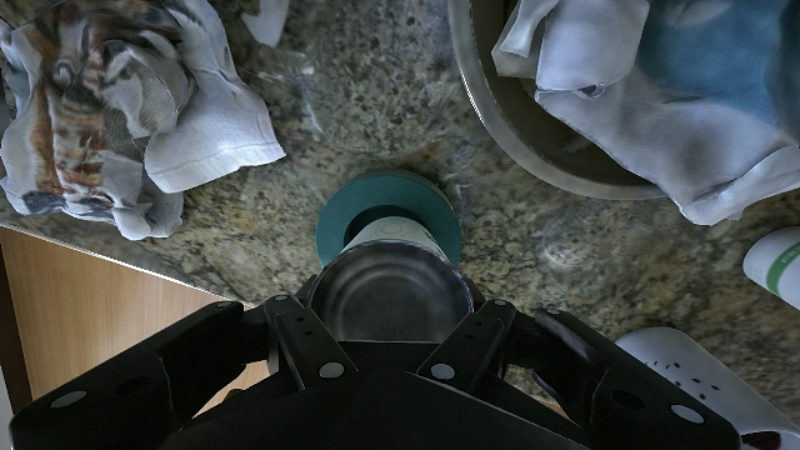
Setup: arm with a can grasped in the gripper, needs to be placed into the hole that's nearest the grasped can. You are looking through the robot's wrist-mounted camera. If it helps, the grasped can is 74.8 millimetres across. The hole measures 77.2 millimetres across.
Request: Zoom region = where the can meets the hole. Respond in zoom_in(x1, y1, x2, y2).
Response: zoom_in(250, 100, 600, 450)
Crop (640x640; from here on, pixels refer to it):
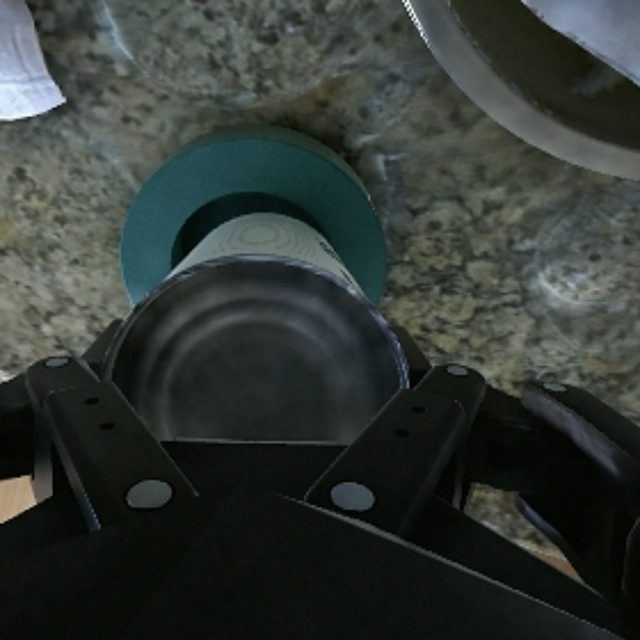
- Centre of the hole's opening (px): (252, 269)
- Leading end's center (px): (264, 293)
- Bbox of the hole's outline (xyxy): [170, 191, 334, 338]
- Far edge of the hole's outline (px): (244, 337)
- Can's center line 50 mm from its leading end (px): (261, 328)
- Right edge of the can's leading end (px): (346, 303)
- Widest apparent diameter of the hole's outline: 164 px
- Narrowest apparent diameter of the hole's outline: 145 px
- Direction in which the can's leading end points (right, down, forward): [0.00, -0.12, 0.99]
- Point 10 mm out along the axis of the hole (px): (250, 280)
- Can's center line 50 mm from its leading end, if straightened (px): (257, 362)
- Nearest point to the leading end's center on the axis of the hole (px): (250, 280)
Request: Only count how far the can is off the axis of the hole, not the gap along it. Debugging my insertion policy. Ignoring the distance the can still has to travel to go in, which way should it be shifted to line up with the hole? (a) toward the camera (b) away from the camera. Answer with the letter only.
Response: a
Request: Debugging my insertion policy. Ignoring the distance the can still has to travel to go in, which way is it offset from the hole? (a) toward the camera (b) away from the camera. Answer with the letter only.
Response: b
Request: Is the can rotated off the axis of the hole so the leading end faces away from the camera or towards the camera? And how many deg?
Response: Away, 16°
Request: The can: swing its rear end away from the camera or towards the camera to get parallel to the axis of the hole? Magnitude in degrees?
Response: Away, 16°
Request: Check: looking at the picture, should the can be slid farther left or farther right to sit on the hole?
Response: Farther left
